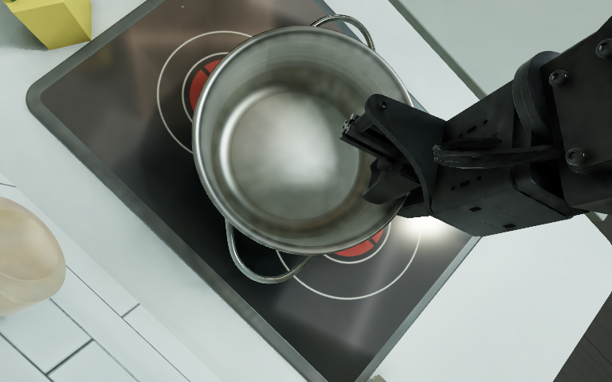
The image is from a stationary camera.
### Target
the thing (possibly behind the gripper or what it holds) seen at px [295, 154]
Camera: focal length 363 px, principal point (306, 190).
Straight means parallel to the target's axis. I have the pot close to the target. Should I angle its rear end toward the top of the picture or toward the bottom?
Top
